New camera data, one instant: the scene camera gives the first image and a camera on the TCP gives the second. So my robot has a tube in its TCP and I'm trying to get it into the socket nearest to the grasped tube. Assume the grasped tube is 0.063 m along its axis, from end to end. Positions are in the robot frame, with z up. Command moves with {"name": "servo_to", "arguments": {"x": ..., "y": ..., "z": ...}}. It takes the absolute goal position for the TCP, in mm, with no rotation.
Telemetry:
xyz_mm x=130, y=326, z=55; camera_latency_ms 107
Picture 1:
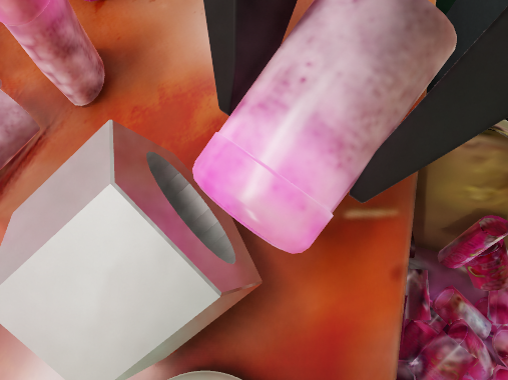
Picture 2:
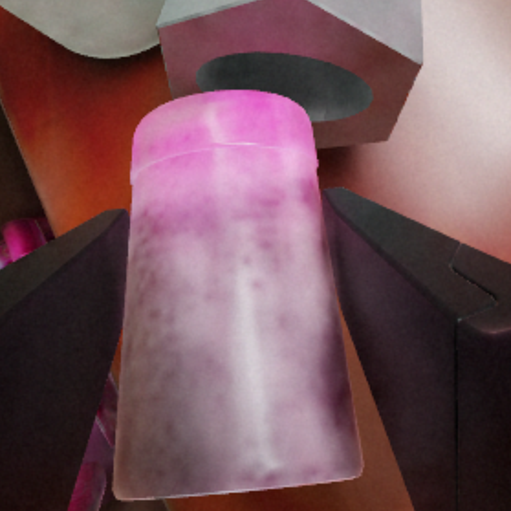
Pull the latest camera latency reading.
107 ms
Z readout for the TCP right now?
55
